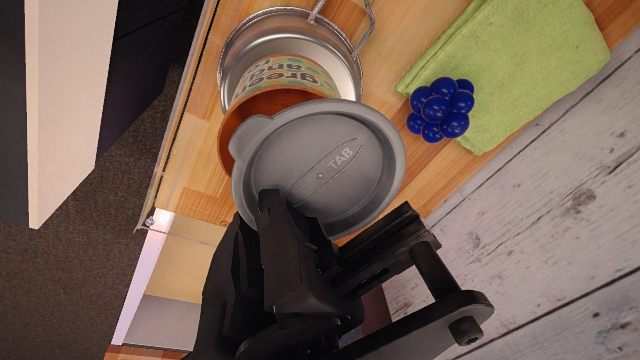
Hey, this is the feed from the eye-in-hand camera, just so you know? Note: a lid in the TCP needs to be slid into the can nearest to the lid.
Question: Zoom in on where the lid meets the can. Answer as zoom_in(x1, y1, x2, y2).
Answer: zoom_in(170, 0, 460, 290)
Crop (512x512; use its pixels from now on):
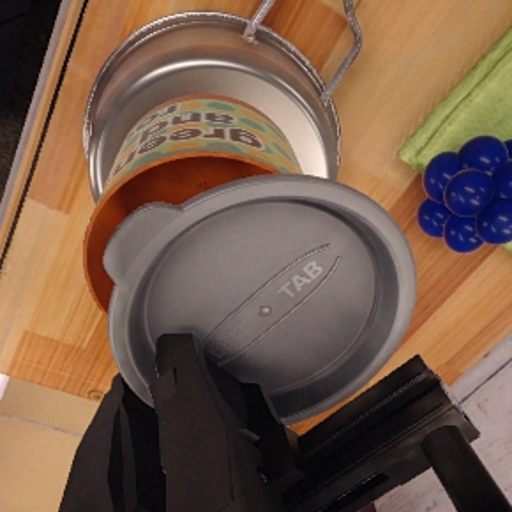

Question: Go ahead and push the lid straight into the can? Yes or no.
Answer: No. Swing the lid's tail end 7° left, pivoting on its leading end. Shift the lid 12.1 mm left and 3.2 mm away from the camera. Then slide it straight in.

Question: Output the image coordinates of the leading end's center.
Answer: (264, 310)

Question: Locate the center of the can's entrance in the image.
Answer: (210, 272)

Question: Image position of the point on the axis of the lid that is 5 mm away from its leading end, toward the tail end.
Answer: (269, 323)

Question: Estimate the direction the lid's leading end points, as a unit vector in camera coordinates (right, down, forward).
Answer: [-0.22, -0.59, 0.78]

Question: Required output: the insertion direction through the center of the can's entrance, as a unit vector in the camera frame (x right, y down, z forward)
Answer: [-0.09, -0.62, 0.78]

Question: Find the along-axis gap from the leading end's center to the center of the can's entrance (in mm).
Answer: 21.4 mm

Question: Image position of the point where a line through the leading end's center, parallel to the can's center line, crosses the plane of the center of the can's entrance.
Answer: (256, 259)
